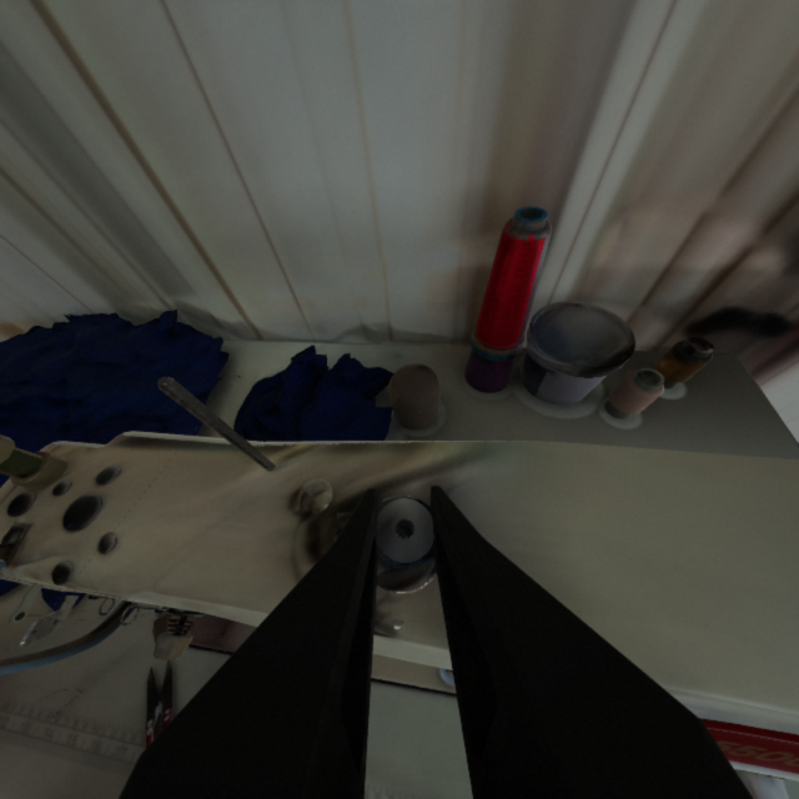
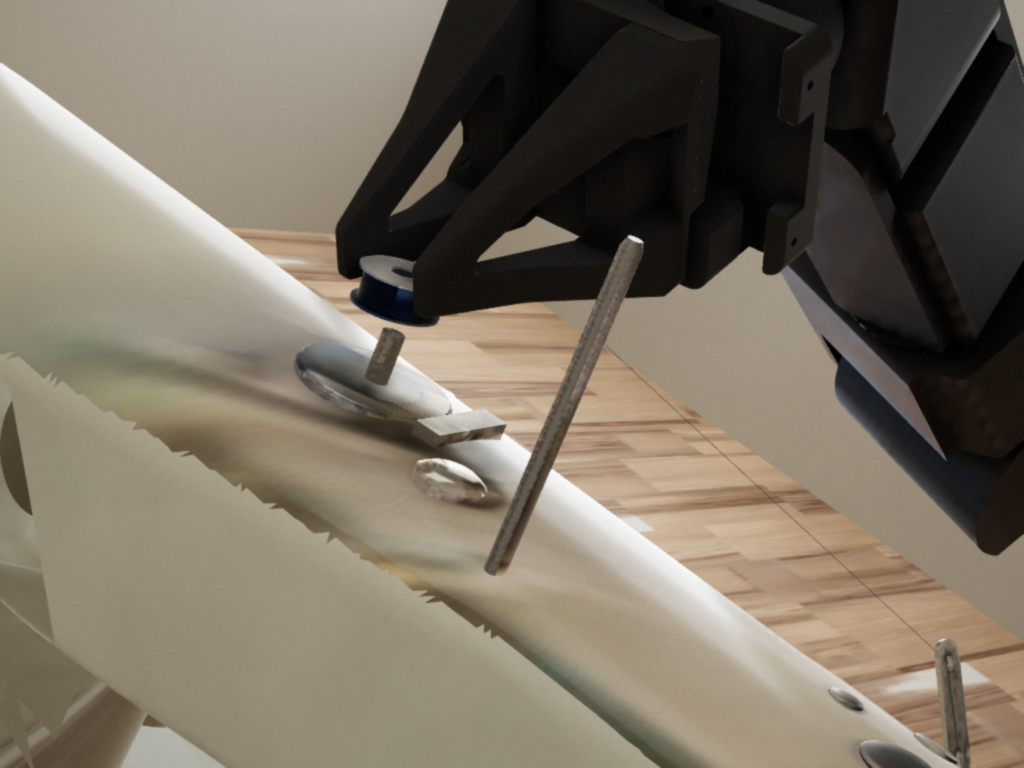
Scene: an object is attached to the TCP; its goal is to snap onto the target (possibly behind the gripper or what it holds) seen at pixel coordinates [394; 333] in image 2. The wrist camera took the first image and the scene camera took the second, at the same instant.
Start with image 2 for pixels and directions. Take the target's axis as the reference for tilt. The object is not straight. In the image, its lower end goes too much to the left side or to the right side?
right
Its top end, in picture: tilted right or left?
left
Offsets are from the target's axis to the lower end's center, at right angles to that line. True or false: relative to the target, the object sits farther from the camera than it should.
True
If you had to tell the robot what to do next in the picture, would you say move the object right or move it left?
I'd say move it right.
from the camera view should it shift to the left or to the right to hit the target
to the right
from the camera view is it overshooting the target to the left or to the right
to the left
